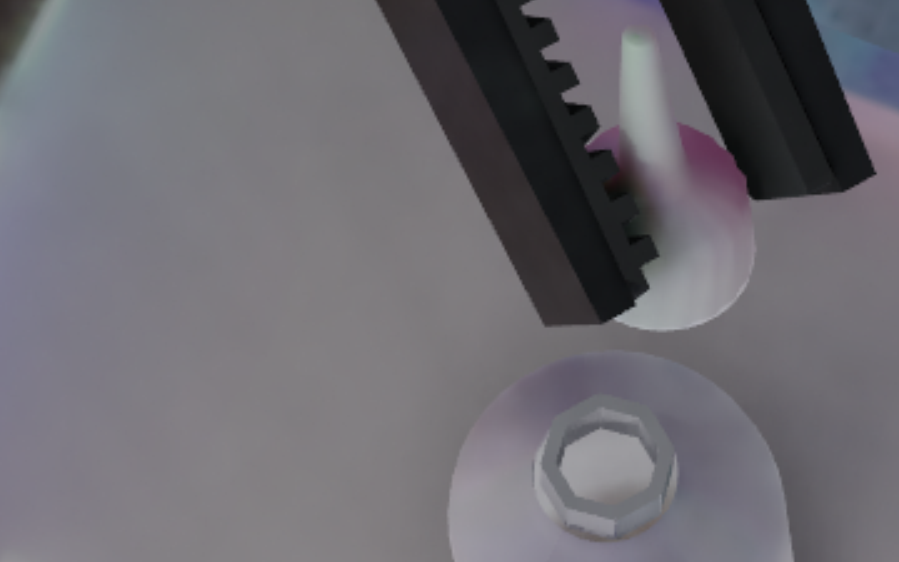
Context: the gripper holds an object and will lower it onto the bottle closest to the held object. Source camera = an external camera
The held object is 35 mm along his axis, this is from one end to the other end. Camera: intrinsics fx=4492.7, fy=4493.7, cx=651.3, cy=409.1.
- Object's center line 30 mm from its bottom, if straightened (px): [671, 127]
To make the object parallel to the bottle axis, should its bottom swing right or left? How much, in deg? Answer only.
Left, 4°
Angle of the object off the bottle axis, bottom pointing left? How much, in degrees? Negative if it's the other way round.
-4
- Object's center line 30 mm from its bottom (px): [646, 66]
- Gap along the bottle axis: 34 mm
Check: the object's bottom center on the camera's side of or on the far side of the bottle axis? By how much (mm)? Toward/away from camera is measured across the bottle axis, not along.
Far side, 8 mm
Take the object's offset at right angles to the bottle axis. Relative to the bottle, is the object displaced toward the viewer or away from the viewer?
Away from the viewer
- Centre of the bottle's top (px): [607, 456]
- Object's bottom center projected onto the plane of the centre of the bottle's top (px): [653, 382]
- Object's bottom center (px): [662, 255]
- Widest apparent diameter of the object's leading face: 186 px
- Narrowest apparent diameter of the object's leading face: 159 px
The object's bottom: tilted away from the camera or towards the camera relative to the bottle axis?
Towards
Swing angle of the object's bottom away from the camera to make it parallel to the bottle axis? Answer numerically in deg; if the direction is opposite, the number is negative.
11
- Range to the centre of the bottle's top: 42.6 cm
